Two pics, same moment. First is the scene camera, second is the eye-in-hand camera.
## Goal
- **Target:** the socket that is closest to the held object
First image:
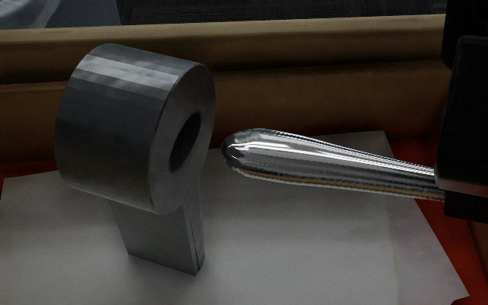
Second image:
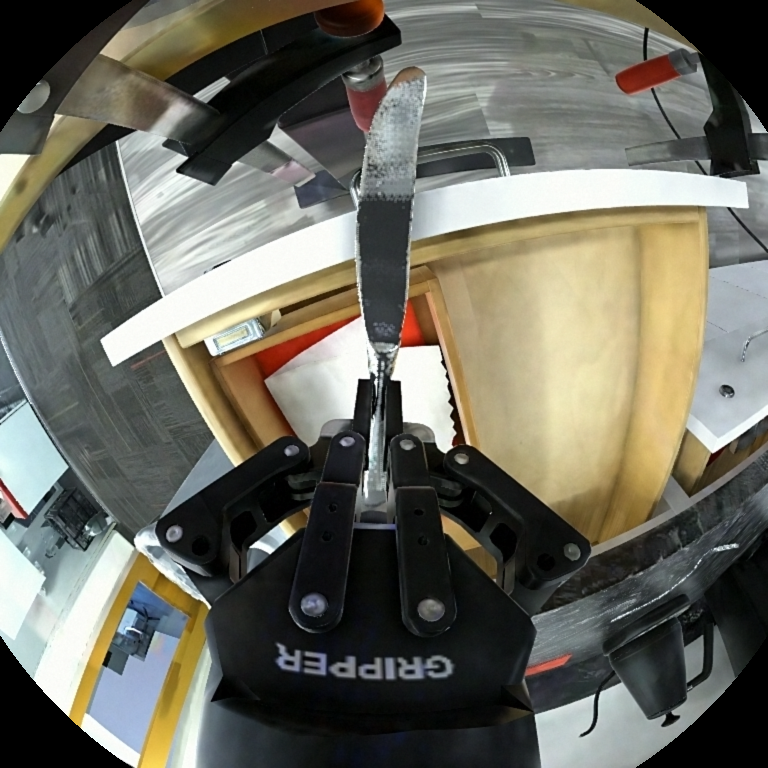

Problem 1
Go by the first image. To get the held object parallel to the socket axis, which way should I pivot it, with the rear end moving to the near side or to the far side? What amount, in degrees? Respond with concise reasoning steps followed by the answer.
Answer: If it were straight, the held object would be seen about 73° from end-on
It's seen about 69° from end-on
Its rear end leans 73 - 69 = 4° to the near side, so its leading end points to the far side
Answer: far side, 4 deg
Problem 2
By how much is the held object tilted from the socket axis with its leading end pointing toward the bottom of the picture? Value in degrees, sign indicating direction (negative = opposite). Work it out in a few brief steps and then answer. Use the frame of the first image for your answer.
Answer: Leading end at (222, 145)
50 mm back along its center line: (359, 173)
If it were straight, that would be at (358, 181)
The difference has a component of 8.6 px toward the top of the picture
At about 2.97 px/mm, that's 8.6 / 2.97 = 2.9 mm
Its rear end leans asin(2.9 / 50) = 3° that way, so its leading end points toward the bottom of the picture
Answer: +3
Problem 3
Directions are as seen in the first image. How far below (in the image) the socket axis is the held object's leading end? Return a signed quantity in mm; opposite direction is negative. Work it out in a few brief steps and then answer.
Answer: Leading end at (222, 145), socket at (186, 140)
Gap along the axis ≈ 12.2 mm
Pushed straight in, it lands at (191, 137)
Its miss has a component of 4.2 px toward the top of the picture
Scale that way ≈ 2.76 px/mm
Offset = 4.2 / 2.76 = 1.5 mm
Answer: -1.5
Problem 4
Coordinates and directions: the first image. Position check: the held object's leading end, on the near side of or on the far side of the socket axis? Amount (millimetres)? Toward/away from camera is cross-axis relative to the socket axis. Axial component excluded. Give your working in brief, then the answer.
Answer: The first image: leading end at (222, 145), socket at (186, 140)
The second image: leading end at (371, 505), socket at (376, 519)
Let g be the gap along the axis, d the offset away from the first image's camera, and s the offset downward in the first image
s ≈ -1.5 mm
In the first image it looks 13.0 mm out along the axis: 0.94 g + 0.35 d = 13.0
In the second image it looks -4.0 mm across the axis (right is positive): -0.63 d + 0.77 s = -4.0
Solving: g = 12.1 mm, d = 4.5 mm
Answer: far side, 4.5 mm
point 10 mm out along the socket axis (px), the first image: (211, 147)
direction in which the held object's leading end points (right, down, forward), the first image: [-0.93, -0.19, 0.32]
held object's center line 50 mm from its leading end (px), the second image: (374, 453)
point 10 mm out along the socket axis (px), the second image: (377, 510)
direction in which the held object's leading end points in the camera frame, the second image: [-0.07, 0.84, 0.55]
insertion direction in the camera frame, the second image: [-0.07, 0.88, 0.47]
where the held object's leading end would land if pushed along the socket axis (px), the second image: (370, 516)
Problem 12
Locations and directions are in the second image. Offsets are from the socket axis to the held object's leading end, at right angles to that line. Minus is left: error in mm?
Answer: -4.0 mm
